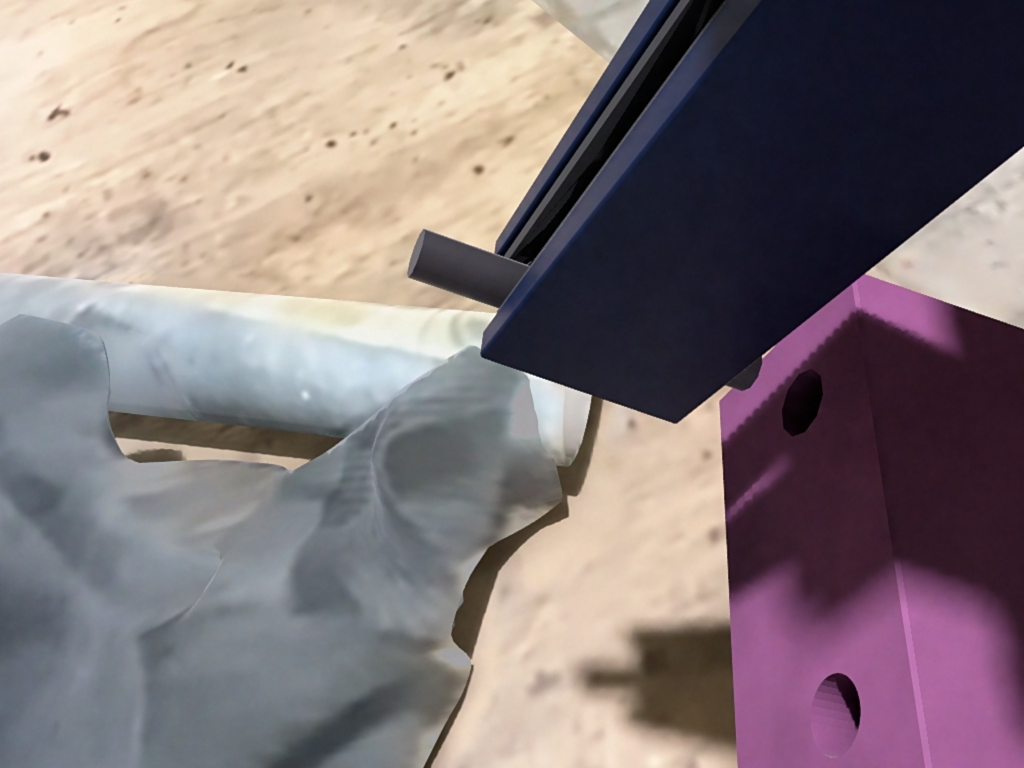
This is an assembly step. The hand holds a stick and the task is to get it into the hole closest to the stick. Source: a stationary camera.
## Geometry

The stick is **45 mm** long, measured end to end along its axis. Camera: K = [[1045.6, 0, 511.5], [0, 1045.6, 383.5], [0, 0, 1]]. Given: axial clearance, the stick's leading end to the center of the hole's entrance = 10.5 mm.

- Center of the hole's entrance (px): (801, 402)
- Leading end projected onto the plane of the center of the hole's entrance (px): (820, 390)
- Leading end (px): (749, 368)
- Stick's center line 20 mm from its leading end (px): (608, 320)
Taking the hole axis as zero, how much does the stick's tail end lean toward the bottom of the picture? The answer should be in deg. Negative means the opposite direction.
-1.9
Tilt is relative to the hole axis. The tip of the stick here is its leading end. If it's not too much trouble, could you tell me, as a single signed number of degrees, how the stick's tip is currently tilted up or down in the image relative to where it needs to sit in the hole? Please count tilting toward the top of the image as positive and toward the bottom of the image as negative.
-1.9°
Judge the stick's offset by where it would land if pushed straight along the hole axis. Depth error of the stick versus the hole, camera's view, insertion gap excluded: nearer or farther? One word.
nearer
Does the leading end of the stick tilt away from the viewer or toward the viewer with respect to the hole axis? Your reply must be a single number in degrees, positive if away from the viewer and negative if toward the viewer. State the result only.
0.6
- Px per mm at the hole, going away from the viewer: 3.9
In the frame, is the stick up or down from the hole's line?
It's up from the line in the frame.
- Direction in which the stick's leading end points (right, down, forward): [0.92, 0.29, 0.27]
